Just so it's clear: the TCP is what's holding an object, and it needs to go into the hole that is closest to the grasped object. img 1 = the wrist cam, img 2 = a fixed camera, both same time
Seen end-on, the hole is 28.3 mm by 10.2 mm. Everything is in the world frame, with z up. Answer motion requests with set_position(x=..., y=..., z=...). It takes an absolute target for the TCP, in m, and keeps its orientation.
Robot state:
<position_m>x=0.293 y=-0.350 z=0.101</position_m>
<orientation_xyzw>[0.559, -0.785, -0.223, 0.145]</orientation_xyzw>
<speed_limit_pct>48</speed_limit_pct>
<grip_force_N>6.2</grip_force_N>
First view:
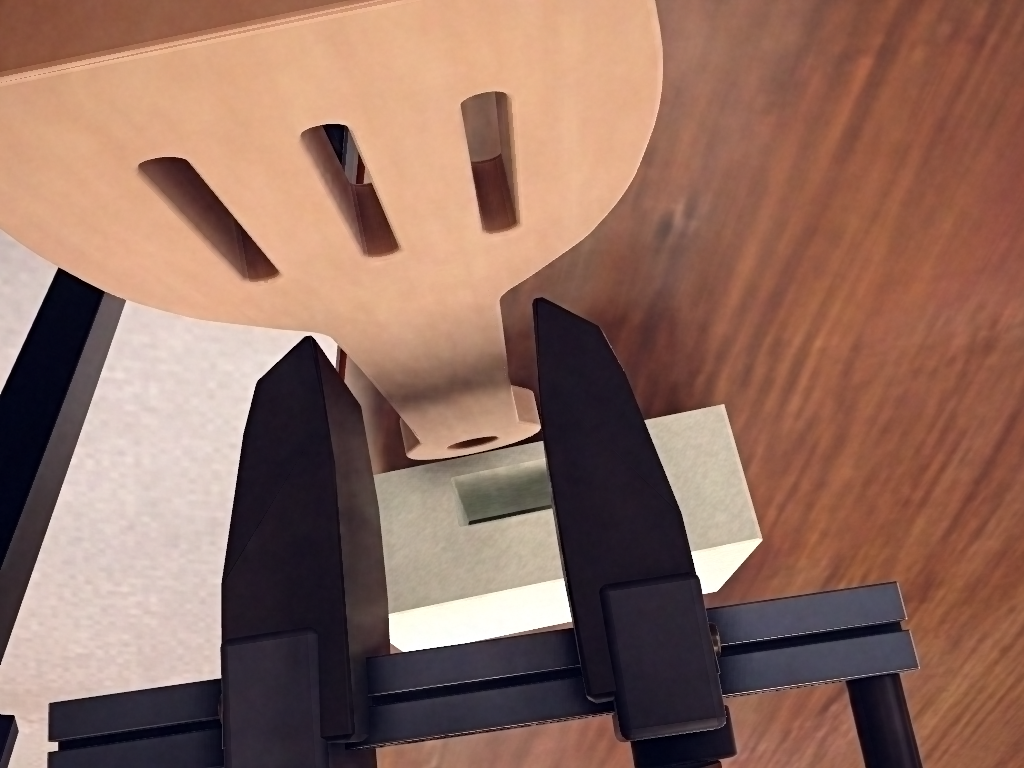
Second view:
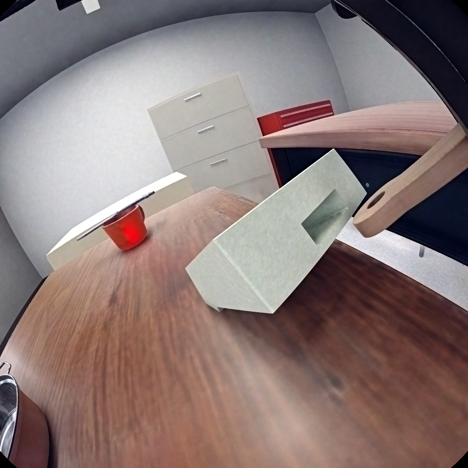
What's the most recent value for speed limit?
48%
